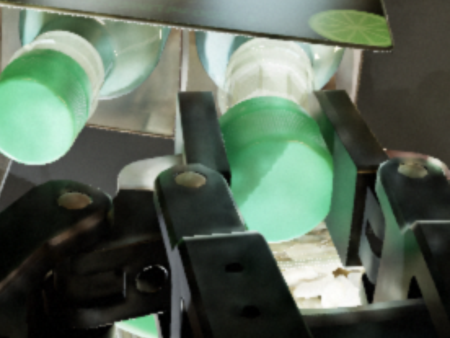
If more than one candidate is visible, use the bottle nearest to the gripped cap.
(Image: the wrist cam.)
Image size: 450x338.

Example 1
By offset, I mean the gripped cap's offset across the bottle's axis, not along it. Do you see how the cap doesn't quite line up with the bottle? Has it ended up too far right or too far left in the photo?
It's ended up too far left.

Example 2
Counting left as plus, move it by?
-0.6 mm

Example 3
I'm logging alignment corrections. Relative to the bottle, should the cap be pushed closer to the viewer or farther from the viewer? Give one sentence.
It should be pushed farther from the viewer.

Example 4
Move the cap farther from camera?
Yes

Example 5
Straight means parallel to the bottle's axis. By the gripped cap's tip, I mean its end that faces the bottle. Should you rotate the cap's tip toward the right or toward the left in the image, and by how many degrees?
Toward the right, 9°

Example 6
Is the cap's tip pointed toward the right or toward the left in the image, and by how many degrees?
Toward the left, 9°
